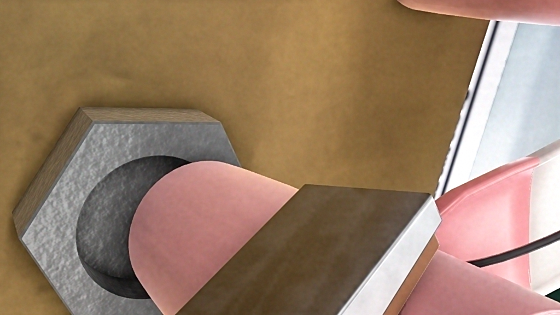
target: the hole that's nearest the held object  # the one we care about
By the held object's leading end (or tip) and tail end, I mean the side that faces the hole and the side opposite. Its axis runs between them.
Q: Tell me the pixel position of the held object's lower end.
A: [200, 233]

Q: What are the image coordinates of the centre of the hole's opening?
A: [154, 229]

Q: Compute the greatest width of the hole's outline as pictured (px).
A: 156

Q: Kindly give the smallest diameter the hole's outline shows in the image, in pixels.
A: 136

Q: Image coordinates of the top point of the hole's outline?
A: [150, 155]

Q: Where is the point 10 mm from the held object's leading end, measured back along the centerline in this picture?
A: [218, 246]

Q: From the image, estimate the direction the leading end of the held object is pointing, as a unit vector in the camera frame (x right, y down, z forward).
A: [-0.51, -0.19, 0.84]

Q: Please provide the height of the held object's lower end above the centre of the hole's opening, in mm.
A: 10.4

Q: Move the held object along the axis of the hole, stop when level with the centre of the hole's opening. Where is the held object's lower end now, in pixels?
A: [186, 218]

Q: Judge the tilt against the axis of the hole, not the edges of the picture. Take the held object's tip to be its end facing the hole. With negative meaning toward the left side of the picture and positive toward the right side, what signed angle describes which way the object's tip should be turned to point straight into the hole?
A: +4°

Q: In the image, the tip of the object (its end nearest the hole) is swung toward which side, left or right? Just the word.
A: left

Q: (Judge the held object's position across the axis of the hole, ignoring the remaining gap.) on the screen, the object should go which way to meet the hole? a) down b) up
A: a

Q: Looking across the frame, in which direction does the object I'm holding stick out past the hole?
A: To the right.

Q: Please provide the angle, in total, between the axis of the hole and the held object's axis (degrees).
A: 5
